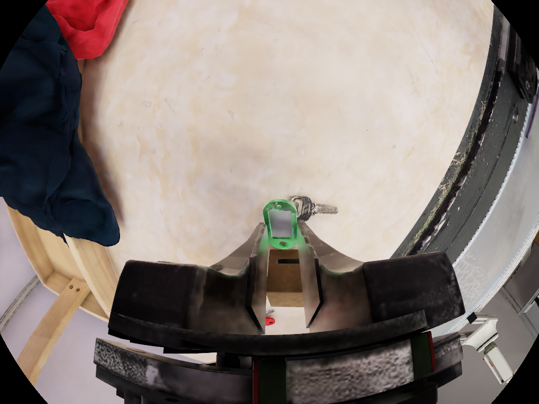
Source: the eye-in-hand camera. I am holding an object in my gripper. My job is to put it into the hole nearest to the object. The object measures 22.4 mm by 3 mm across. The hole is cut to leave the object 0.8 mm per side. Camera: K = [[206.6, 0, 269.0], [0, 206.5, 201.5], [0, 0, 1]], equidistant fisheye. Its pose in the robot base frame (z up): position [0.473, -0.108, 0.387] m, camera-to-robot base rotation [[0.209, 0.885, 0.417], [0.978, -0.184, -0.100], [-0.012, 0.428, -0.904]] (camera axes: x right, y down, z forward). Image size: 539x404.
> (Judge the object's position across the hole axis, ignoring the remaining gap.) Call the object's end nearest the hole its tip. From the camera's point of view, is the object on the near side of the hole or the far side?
The far side.
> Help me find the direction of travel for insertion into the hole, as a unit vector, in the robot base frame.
[0.94, -0.09, -0.32]
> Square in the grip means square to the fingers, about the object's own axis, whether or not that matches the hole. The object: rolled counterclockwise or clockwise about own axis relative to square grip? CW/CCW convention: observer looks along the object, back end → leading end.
Clockwise
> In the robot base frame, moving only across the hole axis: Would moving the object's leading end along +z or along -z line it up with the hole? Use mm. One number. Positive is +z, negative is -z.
+3.4
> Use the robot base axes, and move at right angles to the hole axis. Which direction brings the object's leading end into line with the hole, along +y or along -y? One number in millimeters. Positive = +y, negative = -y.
+5.6
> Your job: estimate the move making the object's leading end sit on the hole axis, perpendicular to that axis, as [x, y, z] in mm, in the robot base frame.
[1.7, 5.6, 3.4]
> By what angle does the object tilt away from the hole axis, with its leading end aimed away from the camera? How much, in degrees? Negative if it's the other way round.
-4
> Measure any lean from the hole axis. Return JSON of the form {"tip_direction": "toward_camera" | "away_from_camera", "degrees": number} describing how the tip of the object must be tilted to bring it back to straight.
{"tip_direction": "away_from_camera", "degrees": 4}
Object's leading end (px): [283, 248]
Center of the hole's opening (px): [291, 261]
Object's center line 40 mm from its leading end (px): [279, 210]
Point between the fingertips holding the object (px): [281, 220]
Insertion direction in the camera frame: [0.12, 0.71, 0.69]
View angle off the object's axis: 37°
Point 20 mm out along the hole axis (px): [290, 248]
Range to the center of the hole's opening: 17.5 cm
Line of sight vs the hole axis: 29°
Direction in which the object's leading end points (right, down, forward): [0.11, 0.76, 0.64]
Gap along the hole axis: 16.1 mm
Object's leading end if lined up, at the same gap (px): [291, 251]
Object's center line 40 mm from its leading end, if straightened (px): [279, 213]
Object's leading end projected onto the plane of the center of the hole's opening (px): [284, 258]
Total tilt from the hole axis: 4°
